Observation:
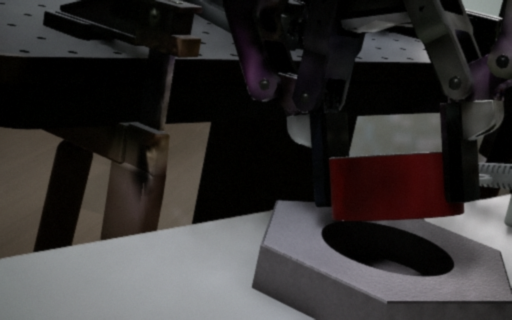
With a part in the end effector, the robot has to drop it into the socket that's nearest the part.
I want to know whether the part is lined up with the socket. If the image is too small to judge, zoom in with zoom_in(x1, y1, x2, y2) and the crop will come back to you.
zoom_in(242, 50, 512, 320)
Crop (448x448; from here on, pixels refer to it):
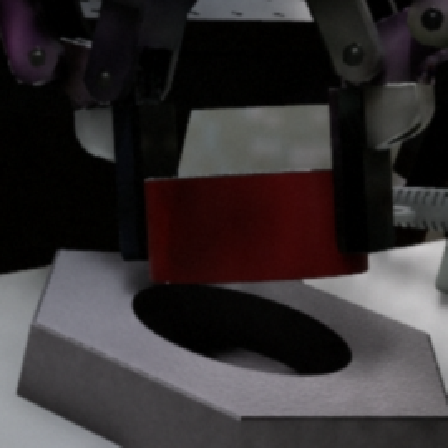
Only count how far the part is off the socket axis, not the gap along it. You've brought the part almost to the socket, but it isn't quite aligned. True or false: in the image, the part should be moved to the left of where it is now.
True
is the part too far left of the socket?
no
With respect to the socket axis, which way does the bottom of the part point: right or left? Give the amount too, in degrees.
17° right
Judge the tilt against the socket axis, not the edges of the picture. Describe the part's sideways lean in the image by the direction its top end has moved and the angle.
Left, 17°
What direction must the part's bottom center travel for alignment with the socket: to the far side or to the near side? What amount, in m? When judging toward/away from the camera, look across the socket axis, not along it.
0.0004 m to the near side
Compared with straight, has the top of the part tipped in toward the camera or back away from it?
It has tipped 14 degrees back away from the camera.
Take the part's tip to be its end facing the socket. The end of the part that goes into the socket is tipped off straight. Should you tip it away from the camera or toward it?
away
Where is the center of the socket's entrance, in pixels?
(241,327)
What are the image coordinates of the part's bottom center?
(258,276)
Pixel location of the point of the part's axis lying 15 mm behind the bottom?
(255,213)
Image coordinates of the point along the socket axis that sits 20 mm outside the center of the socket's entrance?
(261,250)
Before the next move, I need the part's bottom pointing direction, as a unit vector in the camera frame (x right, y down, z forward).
[0.06, 1.00, -0.01]
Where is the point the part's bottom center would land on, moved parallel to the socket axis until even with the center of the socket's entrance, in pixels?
(246,327)
